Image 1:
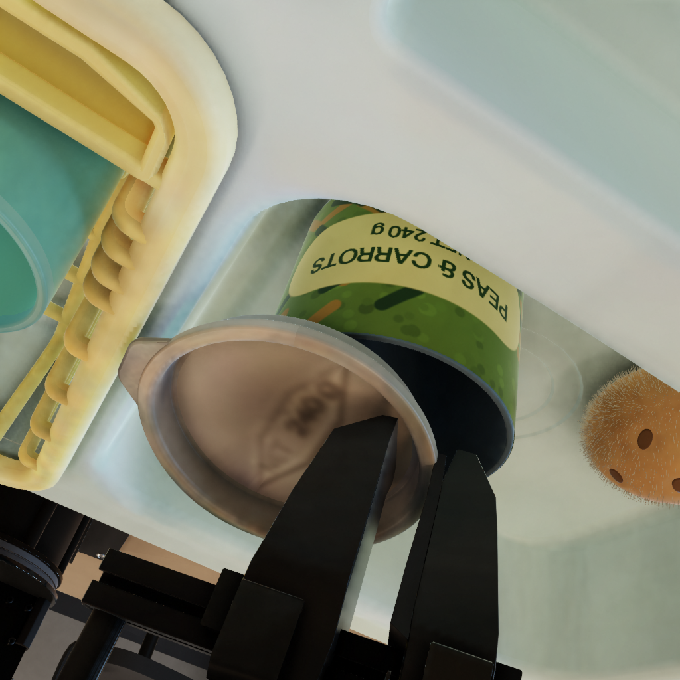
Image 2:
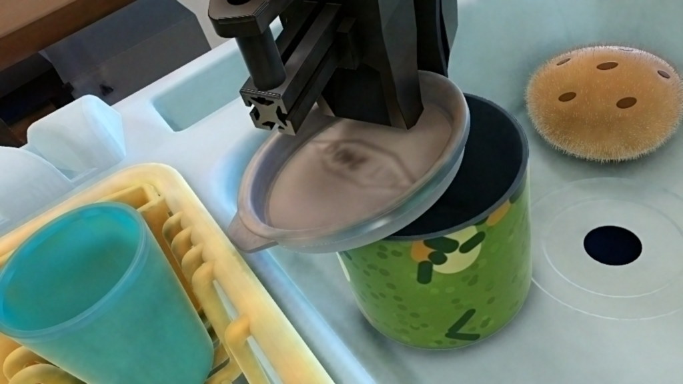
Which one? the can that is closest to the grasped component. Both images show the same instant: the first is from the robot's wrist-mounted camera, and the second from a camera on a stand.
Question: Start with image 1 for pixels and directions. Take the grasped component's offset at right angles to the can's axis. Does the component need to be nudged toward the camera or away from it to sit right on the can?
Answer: Away from it
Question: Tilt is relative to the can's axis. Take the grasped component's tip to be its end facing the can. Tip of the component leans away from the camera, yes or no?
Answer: Yes
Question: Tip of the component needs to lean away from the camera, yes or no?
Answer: No
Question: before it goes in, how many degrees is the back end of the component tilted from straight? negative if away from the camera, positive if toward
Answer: +11.6°
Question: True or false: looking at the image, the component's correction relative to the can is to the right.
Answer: True
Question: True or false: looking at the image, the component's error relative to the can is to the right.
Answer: False
